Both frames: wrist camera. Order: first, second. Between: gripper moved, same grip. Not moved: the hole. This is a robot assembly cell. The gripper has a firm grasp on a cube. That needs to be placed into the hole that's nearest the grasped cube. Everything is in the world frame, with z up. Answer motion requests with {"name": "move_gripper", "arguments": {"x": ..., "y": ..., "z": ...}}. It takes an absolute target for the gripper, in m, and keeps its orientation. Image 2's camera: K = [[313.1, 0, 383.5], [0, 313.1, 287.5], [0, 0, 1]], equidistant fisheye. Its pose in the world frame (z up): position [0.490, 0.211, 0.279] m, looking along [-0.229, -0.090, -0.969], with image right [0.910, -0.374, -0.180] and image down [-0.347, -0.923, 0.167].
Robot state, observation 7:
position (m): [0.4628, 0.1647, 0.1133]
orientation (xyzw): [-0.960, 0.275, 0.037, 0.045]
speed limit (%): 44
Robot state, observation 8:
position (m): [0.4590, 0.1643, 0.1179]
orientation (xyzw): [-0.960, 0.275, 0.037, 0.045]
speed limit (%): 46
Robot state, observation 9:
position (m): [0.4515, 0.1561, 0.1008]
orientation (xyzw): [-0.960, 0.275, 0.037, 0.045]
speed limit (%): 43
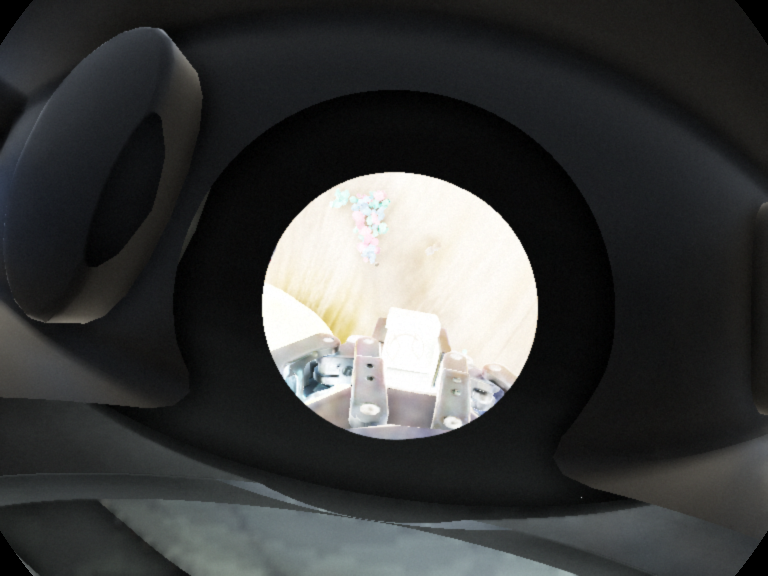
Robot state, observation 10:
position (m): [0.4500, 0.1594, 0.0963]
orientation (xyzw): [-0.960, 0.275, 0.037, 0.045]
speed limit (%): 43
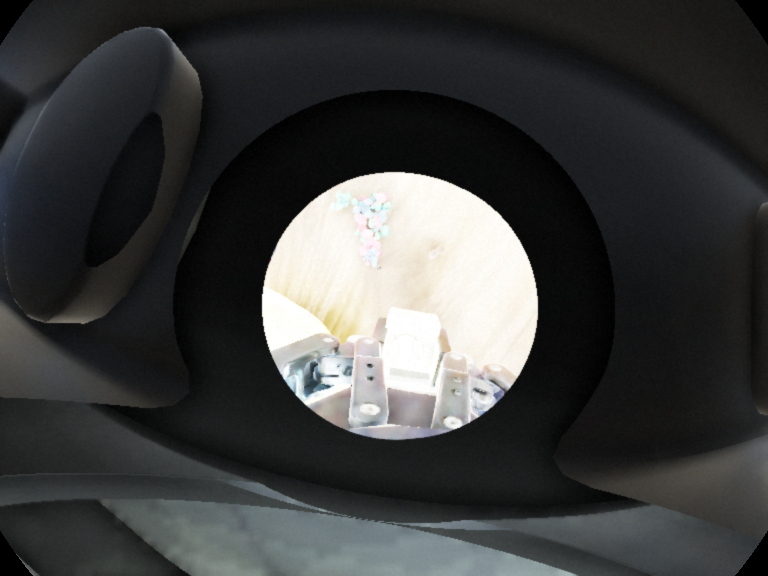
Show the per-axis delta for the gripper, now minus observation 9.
[-0.0015, 0.0033, -0.0045]

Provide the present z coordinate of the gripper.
0.0963 m
